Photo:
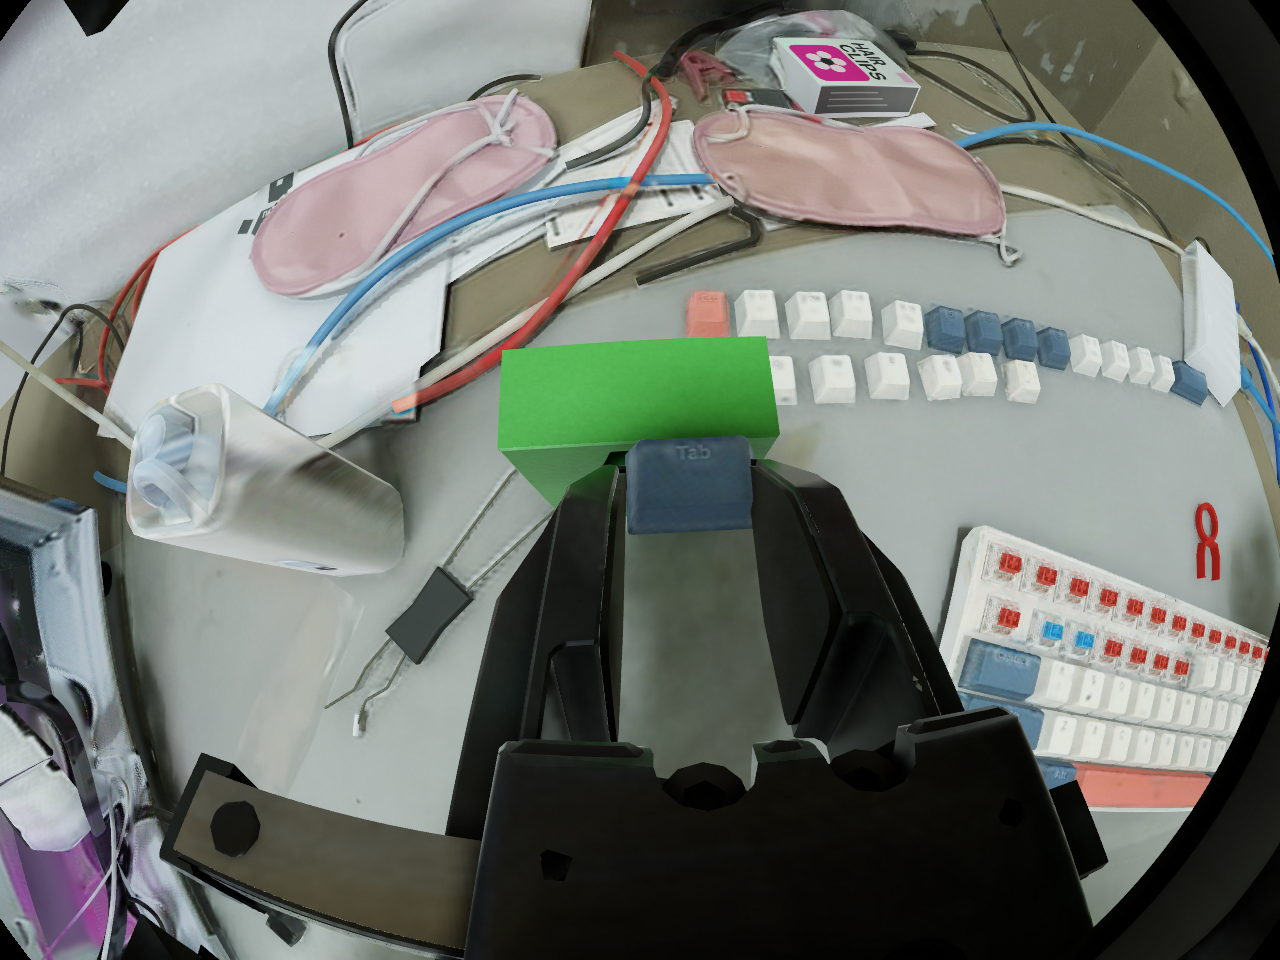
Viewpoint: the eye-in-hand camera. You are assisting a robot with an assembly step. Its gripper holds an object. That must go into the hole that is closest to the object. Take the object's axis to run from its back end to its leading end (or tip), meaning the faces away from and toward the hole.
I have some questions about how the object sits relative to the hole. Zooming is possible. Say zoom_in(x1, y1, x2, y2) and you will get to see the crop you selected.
zoom_in(530, 170, 930, 570)
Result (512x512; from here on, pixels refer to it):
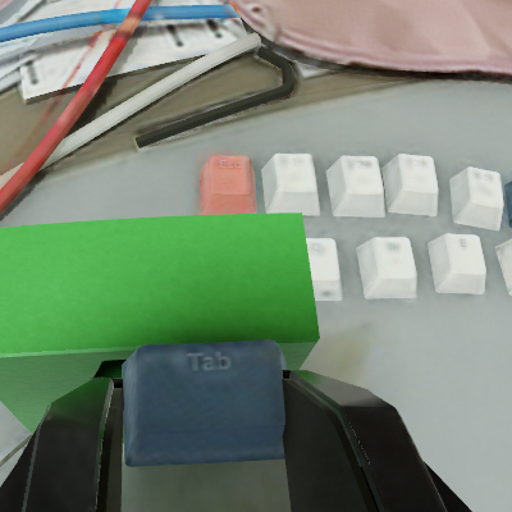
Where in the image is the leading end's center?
(205, 347)
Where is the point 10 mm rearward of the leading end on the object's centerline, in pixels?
(209, 406)
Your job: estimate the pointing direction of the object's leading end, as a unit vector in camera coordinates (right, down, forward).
[-0.04, -0.95, 0.31]
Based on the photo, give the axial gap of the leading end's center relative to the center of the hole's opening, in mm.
1
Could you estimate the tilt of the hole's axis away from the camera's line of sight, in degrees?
73.3
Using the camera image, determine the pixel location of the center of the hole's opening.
(173, 367)
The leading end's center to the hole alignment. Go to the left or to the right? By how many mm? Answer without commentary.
6 mm left
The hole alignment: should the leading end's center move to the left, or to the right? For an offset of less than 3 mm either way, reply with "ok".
left
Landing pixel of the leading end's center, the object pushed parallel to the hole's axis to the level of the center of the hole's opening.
(205, 341)
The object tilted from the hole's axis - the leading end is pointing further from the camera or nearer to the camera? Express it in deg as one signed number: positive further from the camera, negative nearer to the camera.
3.7
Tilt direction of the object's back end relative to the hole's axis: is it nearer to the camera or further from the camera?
nearer
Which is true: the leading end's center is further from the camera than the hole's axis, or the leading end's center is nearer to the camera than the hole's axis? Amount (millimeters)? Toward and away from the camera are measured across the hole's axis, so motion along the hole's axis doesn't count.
14 mm nearer
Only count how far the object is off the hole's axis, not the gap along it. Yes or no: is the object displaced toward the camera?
Yes
